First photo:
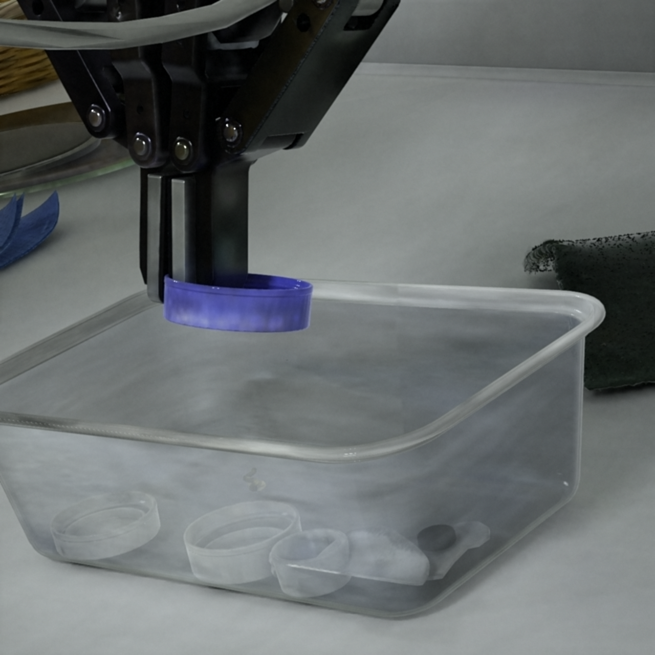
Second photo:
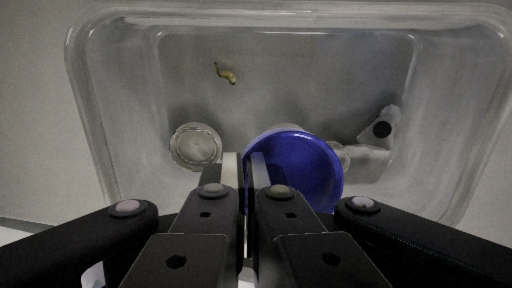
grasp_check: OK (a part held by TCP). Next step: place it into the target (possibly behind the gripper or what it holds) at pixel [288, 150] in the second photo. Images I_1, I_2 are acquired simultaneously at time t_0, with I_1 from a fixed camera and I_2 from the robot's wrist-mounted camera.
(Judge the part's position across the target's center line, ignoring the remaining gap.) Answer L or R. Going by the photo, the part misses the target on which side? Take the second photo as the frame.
L
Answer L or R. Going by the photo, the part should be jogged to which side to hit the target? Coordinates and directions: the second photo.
R
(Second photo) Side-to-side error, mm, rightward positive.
-2.9 mm
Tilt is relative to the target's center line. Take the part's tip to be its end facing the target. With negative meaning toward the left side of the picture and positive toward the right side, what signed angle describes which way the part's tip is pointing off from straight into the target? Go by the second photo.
-8°
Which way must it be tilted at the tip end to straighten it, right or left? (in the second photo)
right
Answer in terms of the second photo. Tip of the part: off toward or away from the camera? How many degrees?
Away, 16°
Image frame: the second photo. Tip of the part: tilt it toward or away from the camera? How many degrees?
Toward, 16°
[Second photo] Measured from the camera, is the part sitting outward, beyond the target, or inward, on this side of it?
Outward
